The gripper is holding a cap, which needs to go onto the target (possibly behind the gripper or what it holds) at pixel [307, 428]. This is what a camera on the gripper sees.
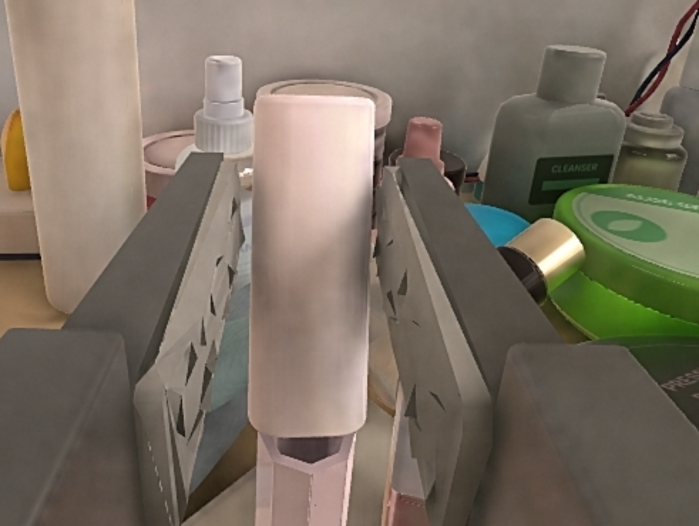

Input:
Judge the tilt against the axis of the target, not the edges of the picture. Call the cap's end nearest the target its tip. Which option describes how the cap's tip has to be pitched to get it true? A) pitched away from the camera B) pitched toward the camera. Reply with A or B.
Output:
A
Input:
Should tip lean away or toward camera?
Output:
away
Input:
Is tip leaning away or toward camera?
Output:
toward
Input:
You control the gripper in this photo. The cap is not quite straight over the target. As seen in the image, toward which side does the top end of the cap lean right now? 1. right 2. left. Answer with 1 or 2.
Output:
2
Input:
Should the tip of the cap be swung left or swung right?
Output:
It should be swung left.
